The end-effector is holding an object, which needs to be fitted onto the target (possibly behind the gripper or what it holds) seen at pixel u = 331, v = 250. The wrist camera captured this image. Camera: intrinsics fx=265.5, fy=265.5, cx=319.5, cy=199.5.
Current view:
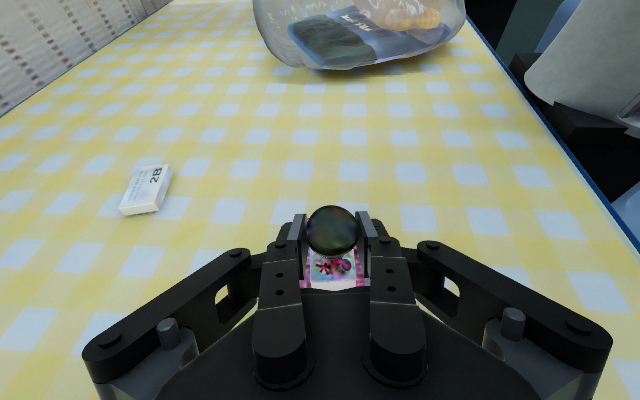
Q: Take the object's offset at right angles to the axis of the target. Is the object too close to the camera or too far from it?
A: Too close
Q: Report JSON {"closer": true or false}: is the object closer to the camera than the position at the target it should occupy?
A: {"closer": true}
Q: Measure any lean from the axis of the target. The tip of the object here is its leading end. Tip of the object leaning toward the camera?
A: No
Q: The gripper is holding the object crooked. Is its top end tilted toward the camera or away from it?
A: toward
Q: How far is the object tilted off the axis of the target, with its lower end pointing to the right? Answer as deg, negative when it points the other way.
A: -0.1
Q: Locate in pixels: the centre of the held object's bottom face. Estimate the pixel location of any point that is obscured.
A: (331, 244)
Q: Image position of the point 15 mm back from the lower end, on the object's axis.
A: (331, 235)
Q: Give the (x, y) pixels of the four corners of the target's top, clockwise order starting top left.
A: (309, 226), (350, 224), (357, 279), (309, 281)
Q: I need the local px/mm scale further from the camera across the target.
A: 1.3
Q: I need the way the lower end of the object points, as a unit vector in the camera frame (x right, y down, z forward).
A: [0.05, 0.48, 0.88]
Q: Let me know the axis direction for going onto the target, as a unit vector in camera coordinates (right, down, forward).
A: [0.05, 0.63, 0.77]
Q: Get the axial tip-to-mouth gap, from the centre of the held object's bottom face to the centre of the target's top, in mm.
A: 12.2
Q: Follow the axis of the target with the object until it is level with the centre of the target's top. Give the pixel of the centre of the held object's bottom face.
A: (331, 253)
